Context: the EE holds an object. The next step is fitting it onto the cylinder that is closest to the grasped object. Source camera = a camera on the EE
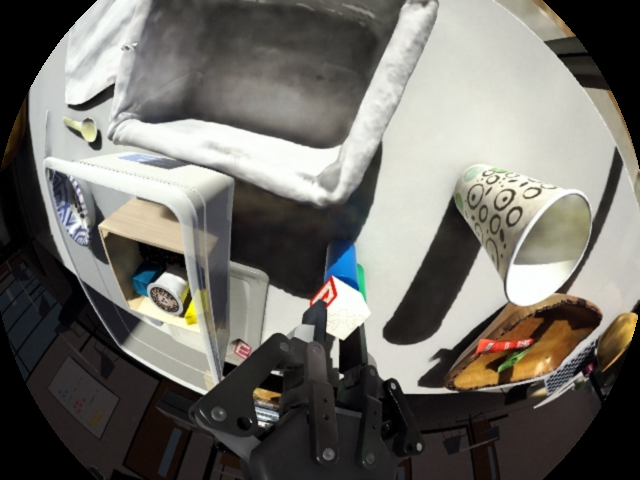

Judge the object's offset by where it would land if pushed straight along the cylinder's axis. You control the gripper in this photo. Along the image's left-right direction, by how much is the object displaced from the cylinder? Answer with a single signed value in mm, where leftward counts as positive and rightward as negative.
+4 mm
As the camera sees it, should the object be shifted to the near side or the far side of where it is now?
the near side
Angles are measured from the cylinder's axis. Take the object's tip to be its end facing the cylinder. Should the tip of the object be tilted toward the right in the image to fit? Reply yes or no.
yes
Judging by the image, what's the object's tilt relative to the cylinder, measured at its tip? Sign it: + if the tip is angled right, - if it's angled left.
-10°
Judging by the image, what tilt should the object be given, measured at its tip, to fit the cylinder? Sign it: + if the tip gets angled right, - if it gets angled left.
10°
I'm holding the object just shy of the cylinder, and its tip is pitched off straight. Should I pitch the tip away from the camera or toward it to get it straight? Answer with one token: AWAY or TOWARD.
TOWARD
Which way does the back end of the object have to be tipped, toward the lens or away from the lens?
Away from the lens
